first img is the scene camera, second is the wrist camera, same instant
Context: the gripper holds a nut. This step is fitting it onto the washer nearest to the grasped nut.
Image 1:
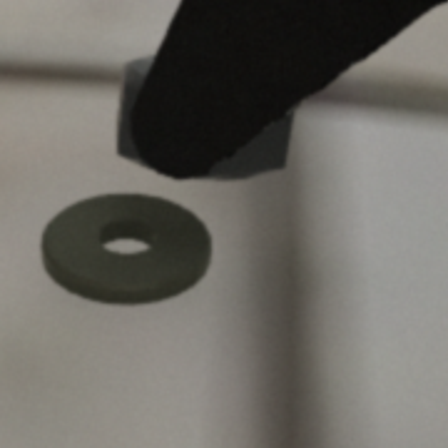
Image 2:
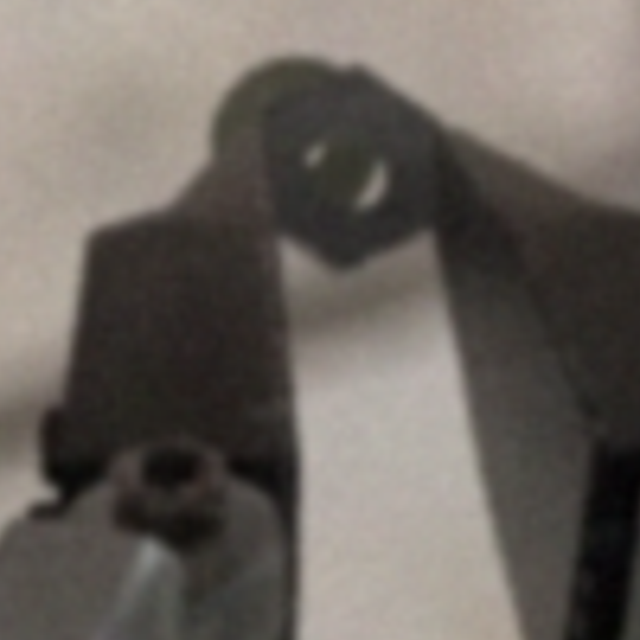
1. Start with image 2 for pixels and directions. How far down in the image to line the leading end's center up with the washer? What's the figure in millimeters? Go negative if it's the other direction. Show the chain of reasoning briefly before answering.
Leading end at [343, 178], washer at [293, 140]
Gap along the axis ≈ 6.9 mm
Pushed straight on, it lands at [354, 186]
Its miss has a component of 46.6 px down in the image
Scale that way ≈ 10.91 px/mm
Offset = 46.6 / 10.91 = 4.3 mm
Answer: -4.3
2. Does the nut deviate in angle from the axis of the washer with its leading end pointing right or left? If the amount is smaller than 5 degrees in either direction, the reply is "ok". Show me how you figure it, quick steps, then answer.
Leading end at [343, 178]
10 mm back along its center line: [353, 161]
If it were straight, that would be at [325, 165]
The difference has a component of 27.7 px right
At about 12.4 px/mm, that's 27.7 / 12.4 = 2.2 mm
Its back end leans asin(2.2 / 10) = 13° that way, so its leading end points left
Answer: Left
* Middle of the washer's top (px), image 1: [126, 236]
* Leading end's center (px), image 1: [196, 155]
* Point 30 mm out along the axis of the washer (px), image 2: [221, 88]
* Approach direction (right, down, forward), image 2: [0.24, 0.02, 0.97]
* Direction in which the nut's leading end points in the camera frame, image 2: [0.01, 0.05, 1.00]
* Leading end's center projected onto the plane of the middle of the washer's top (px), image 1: [192, 218]
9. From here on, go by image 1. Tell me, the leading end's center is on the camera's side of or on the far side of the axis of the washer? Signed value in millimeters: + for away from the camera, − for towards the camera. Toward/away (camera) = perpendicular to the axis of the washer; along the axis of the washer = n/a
+3.5
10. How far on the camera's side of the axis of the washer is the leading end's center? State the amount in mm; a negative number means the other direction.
-3.5
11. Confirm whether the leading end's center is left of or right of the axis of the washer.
Right
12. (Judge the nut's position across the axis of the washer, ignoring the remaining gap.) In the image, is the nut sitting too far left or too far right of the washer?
Right
